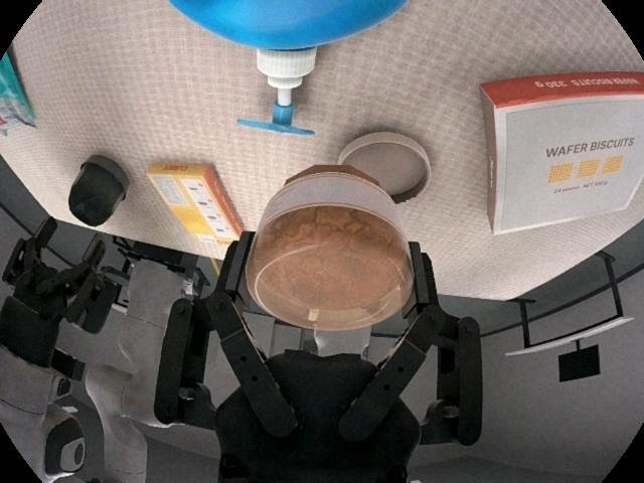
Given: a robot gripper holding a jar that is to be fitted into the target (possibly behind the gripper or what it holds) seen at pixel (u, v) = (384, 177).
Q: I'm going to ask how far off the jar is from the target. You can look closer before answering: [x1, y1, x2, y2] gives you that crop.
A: [150, 20, 520, 390]
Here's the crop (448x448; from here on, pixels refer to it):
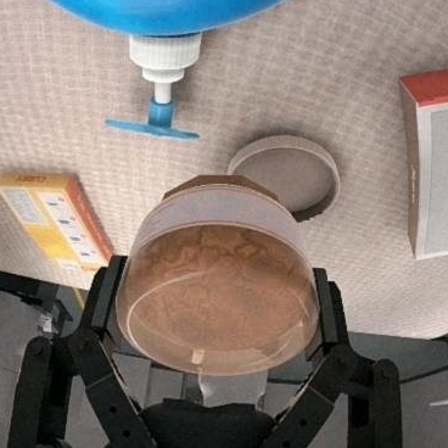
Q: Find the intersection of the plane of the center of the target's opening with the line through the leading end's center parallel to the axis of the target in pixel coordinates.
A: [228, 160]
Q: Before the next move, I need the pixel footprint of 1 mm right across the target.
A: 1.4
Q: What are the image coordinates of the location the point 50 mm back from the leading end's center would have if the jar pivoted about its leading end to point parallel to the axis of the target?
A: [211, 325]
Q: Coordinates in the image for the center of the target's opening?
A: [283, 190]
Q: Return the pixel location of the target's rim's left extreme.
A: [230, 189]
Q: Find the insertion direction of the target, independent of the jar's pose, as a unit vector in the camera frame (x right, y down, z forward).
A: [0.11, -0.87, 0.49]
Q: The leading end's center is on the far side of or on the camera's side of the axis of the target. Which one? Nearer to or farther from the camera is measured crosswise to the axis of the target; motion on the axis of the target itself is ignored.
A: Camera's side
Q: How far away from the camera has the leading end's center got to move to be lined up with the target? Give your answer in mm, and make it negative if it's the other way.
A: +28
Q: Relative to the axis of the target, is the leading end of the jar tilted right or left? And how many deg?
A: Left, 4.1 deg
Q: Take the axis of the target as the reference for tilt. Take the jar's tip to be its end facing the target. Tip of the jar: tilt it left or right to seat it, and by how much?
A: Right by 4.1°
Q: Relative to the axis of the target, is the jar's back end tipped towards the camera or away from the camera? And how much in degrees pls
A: Towards, 15.2 deg
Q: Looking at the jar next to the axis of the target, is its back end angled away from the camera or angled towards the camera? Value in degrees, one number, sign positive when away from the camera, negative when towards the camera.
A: -15.2
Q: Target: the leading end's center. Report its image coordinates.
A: [220, 236]
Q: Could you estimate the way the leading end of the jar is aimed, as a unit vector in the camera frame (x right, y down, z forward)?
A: [0.06, -0.70, 0.71]
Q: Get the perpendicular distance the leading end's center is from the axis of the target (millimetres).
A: 47 mm
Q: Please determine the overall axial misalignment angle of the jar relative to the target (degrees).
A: 15.7 deg
